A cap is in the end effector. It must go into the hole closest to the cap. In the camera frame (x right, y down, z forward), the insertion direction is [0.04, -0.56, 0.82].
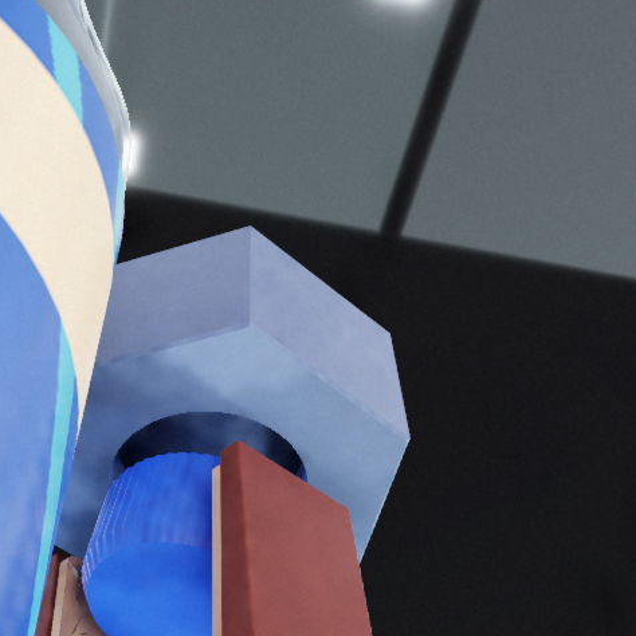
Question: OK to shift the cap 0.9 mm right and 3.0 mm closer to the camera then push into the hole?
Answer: No. Tilt the cap's rear end 7° right, pivoting on its leading end. Then make that move, and slide it straight in.
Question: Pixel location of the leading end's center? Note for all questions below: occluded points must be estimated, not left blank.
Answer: [200, 526]
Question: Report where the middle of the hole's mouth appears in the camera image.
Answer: [208, 487]
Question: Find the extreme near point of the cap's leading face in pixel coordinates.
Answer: [204, 453]
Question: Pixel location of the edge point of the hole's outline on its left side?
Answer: [109, 481]
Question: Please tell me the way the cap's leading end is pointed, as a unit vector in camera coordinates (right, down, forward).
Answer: [0.16, -0.55, 0.82]
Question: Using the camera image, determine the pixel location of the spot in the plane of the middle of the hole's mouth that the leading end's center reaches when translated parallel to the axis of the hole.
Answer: [201, 500]
